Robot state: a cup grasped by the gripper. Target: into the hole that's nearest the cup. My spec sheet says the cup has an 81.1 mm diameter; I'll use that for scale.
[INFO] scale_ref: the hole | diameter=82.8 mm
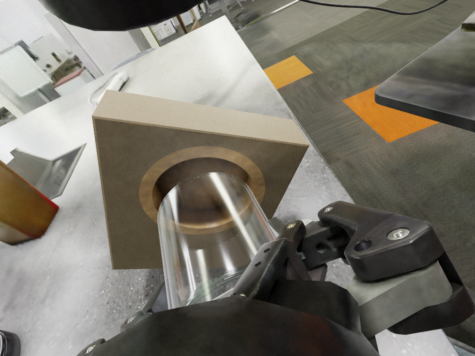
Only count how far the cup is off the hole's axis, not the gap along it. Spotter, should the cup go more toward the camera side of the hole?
Yes
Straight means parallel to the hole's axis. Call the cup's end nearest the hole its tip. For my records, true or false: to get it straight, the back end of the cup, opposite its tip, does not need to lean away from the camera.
False
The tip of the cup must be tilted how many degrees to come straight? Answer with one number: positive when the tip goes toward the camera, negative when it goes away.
+10°
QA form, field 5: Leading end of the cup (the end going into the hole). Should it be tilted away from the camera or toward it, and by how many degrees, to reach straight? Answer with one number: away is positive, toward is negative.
-10°
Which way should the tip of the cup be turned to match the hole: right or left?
Right
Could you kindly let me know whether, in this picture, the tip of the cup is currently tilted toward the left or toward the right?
The tip is tilted toward the left.
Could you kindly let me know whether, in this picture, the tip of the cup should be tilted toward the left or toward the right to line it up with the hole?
The tip should be tilted toward the right.
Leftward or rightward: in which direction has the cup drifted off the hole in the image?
Rightward
